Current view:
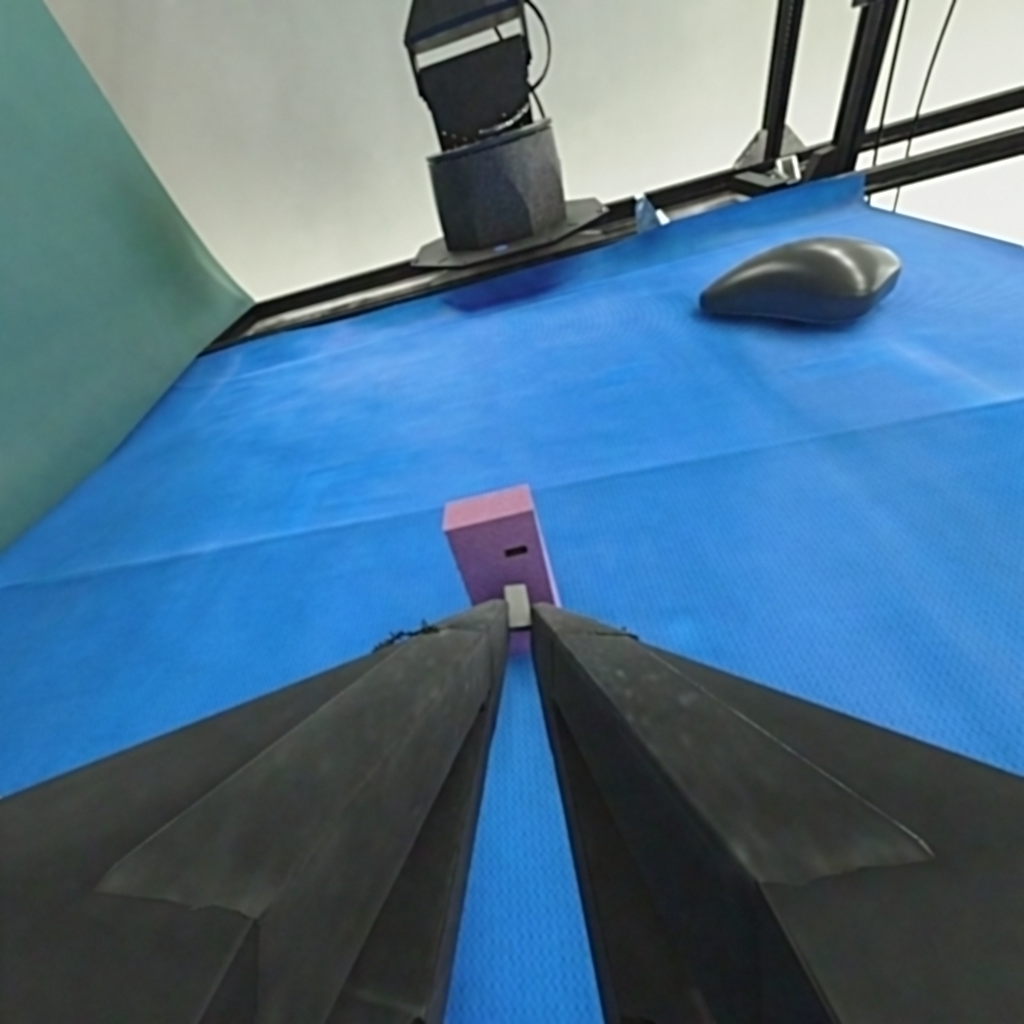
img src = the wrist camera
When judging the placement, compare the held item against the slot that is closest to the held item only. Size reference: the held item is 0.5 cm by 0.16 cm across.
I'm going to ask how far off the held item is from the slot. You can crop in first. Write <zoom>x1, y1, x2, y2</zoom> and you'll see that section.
<zoom>450, 540, 570, 660</zoom>
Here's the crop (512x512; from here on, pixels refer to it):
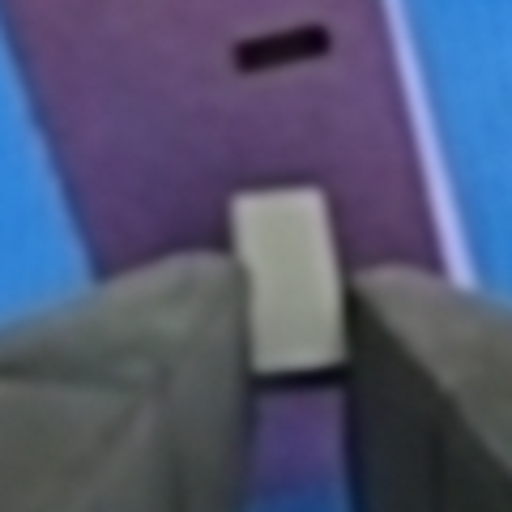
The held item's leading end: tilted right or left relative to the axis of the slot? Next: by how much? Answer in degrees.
left, 1°
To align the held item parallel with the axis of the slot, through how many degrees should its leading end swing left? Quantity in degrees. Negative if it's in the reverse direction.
-1
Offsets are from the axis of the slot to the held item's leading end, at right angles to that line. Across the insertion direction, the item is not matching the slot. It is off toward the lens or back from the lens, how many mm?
Back from the lens, 4.5 mm.
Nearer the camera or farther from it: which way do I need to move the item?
Nearer the camera.
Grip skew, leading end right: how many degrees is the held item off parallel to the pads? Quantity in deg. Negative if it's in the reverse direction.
-6
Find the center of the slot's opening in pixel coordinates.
x=280, y=49
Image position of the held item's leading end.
x=275, y=205
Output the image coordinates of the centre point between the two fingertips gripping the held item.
x=297, y=354
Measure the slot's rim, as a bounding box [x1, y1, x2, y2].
[232, 25, 328, 72]
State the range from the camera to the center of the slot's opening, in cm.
10.3 cm
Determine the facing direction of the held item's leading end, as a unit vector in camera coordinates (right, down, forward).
[-0.09, -0.49, 0.87]
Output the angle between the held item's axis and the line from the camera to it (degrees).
40°
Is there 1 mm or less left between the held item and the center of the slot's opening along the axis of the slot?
no
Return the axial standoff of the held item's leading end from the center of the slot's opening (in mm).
8.2 mm
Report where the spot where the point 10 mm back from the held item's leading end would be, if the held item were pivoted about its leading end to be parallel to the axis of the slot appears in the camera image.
x=292, y=335
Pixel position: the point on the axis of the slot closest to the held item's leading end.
x=294, y=136
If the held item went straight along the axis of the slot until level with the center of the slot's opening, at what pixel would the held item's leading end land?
x=263, y=114
